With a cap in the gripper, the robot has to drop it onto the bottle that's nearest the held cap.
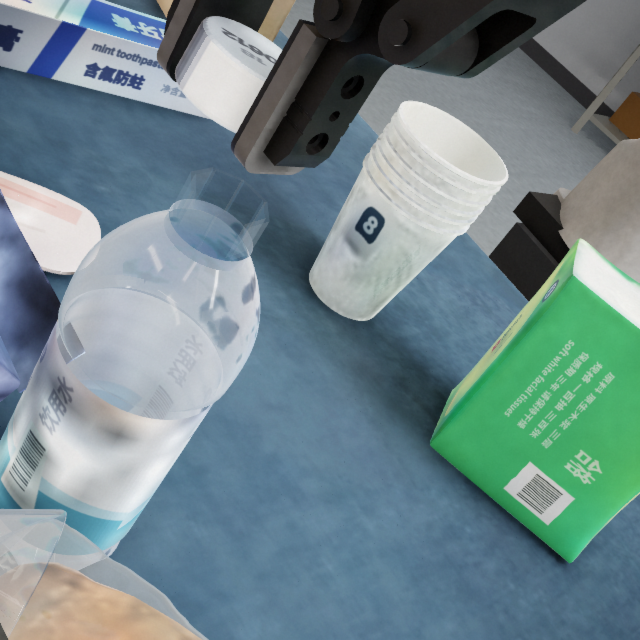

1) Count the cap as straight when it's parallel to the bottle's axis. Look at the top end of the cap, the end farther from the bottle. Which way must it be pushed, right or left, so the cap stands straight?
Left
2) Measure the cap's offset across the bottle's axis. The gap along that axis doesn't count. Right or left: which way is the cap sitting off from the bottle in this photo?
left
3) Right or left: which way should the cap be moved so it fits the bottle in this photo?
right
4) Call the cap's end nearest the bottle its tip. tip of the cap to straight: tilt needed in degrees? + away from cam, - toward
+4.0°
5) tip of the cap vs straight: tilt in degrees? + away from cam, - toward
-4.0°
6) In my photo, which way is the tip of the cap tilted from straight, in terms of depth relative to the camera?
Toward the camera
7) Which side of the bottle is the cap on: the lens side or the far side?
the lens side
